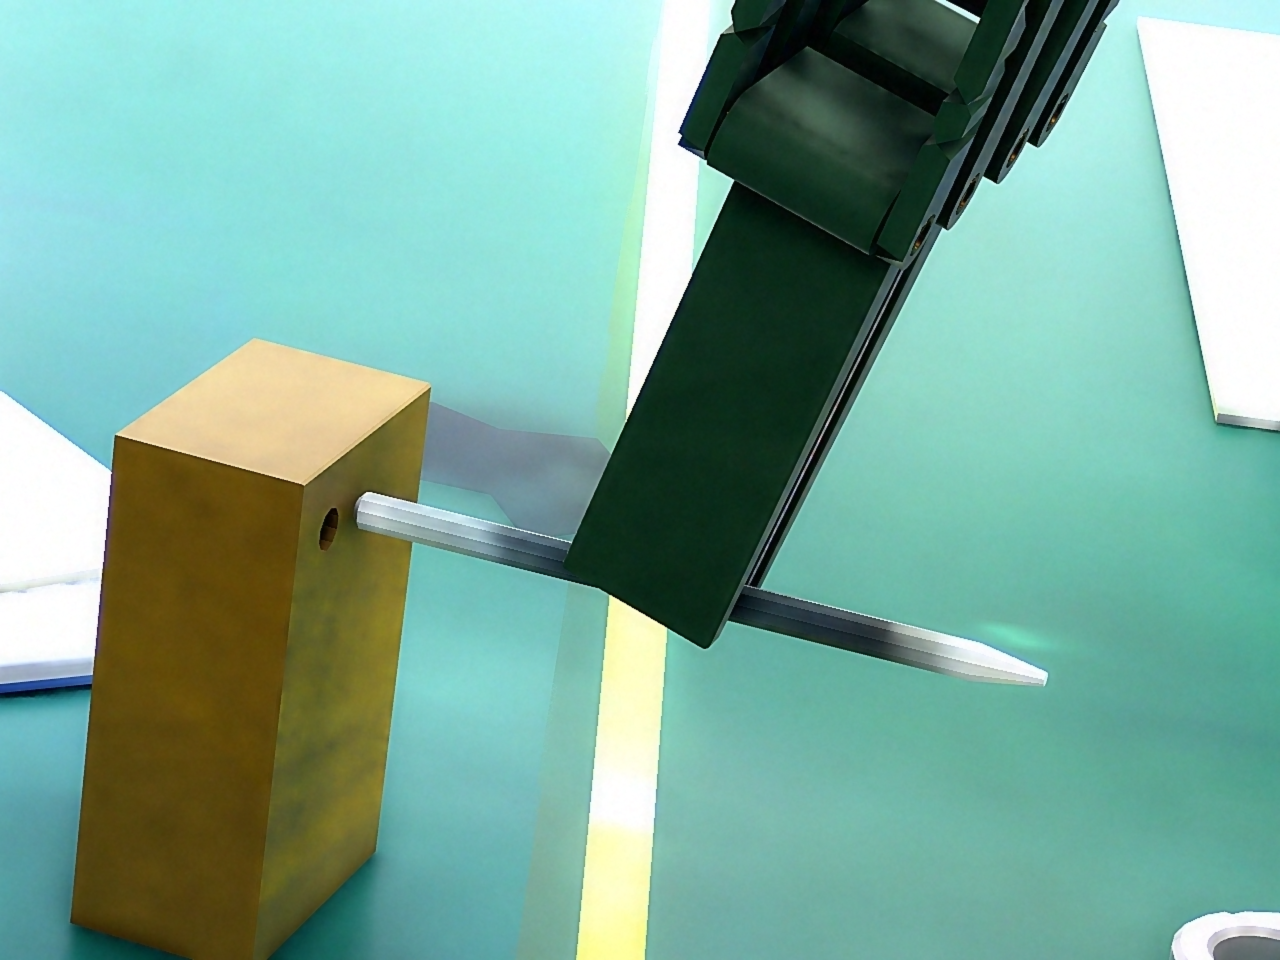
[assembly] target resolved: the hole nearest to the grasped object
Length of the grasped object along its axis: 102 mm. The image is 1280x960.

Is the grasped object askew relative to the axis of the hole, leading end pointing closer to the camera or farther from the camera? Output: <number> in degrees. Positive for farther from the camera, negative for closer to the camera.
1
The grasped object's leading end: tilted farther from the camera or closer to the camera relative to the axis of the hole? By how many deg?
1° farther
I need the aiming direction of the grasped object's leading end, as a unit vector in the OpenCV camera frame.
[-0.93, -0.23, 0.29]
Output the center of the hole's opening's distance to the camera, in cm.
63.8 cm
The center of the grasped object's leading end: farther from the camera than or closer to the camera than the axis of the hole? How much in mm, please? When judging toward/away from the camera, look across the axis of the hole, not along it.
7.4 mm farther
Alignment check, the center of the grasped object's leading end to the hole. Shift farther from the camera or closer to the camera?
closer
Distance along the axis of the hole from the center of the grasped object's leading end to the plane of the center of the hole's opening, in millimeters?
0.8 mm
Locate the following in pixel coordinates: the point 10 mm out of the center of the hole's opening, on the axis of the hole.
[394, 547]
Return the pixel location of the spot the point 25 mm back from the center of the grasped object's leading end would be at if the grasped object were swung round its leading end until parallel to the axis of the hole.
[520, 551]
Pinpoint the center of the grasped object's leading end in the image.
[358, 508]
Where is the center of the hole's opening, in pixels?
[328, 529]
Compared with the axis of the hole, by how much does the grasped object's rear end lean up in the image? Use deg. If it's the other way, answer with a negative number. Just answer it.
1
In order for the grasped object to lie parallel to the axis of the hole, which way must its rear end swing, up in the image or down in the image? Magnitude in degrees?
1° down
